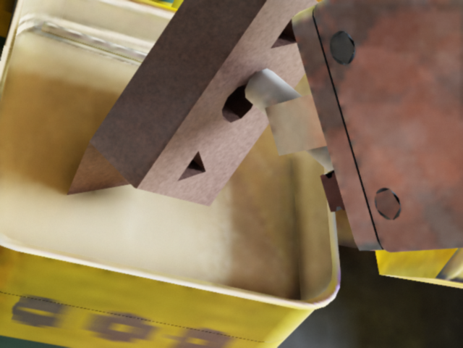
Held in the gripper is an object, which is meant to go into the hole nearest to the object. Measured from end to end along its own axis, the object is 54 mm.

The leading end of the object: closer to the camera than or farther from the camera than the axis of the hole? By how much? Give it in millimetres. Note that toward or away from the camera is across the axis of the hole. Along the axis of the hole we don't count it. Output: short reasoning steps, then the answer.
Leading end at (259, 84), hole at (239, 103)
Gap along the axis ≈ 0.7 mm
Pushed straight in, it lands at (257, 83)
Its miss has a component of 1.7 px farther from the camera
Scale that way ≈ 1.68 px/mm
Offset = 1.7 / 1.68 = 1.0 mm
Answer: 1.0 mm farther
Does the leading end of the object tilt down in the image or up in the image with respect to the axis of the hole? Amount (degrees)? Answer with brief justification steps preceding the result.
Leading end at (259, 84)
10 mm back along its center line: (279, 101)
If it were straight, that would be at (279, 101)
The difference has a component of 0.8 px down in the image
At about 3.15 px/mm, that's 0.8 / 3.15 = 0.3 mm
Its tail end leans asin(0.3 / 10) = 2° that way, so its leading end points up in the image
Answer: 2° up
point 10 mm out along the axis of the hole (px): (259, 120)
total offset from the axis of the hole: 8.7 mm
